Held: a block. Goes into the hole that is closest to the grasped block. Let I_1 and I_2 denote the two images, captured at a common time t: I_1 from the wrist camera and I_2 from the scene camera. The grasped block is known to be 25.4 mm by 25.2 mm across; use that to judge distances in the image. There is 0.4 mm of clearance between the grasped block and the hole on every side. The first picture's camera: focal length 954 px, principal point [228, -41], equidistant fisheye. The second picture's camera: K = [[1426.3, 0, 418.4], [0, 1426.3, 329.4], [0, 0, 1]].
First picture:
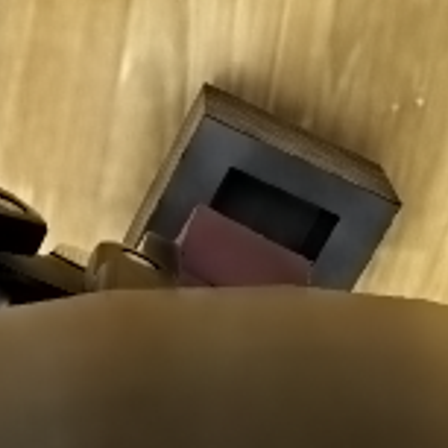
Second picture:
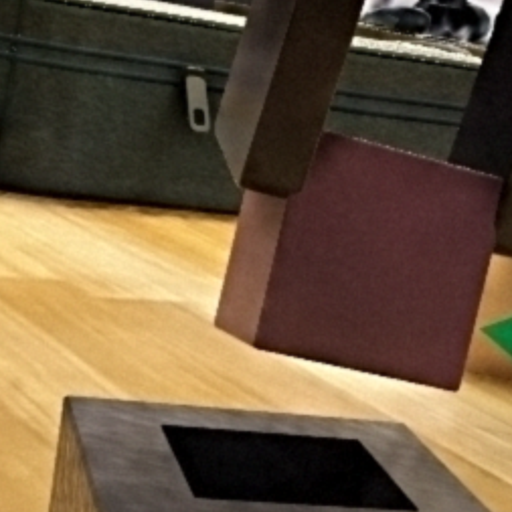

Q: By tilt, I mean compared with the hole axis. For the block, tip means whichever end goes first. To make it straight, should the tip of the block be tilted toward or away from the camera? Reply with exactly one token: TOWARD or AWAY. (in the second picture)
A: AWAY
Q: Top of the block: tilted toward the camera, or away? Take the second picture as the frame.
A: Away
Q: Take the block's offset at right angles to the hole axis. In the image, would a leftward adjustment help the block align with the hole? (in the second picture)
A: Yes
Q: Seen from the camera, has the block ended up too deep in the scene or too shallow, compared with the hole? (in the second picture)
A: Too deep
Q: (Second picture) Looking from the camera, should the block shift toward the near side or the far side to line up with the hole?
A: Near side
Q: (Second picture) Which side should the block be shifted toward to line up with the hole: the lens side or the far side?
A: the lens side
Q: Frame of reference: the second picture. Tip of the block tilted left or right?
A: Left
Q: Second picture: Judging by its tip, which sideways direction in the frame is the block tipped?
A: Left
